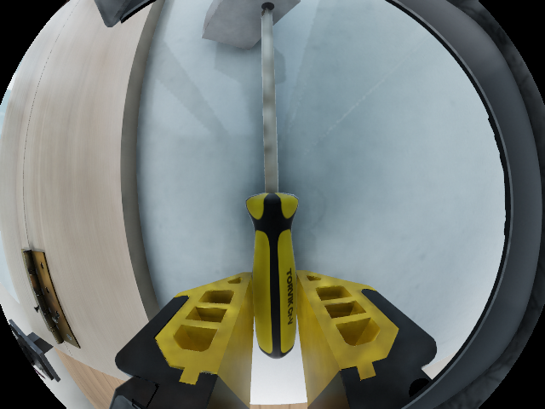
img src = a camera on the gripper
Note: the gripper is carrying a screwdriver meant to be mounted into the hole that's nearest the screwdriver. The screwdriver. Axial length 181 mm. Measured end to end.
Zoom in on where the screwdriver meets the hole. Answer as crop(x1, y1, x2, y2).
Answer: crop(200, 0, 300, 100)
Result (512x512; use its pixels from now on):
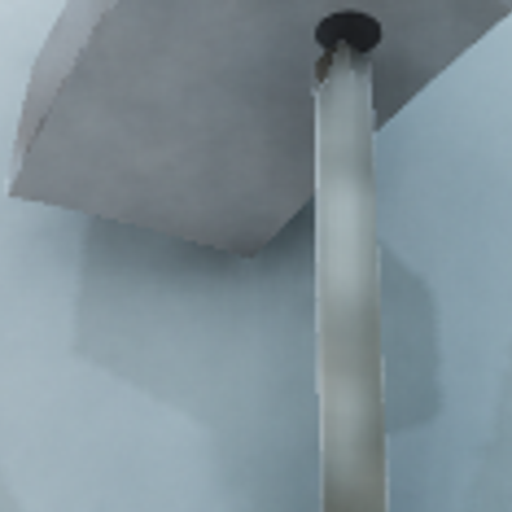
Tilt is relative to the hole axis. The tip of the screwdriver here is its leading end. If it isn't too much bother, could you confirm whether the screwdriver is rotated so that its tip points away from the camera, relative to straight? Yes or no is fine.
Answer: No
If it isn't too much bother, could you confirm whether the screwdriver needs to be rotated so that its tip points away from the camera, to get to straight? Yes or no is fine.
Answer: Yes
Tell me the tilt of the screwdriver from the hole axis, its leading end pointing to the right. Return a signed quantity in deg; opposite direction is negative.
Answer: 0
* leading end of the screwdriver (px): (341, 45)
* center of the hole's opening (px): (348, 33)
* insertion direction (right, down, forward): [-0.03, -1.00, -0.05]
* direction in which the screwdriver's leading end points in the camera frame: [-0.03, -0.99, -0.16]
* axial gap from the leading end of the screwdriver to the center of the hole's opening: 2.0 mm
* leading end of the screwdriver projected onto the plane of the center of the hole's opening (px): (341, 34)
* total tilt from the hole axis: 6°
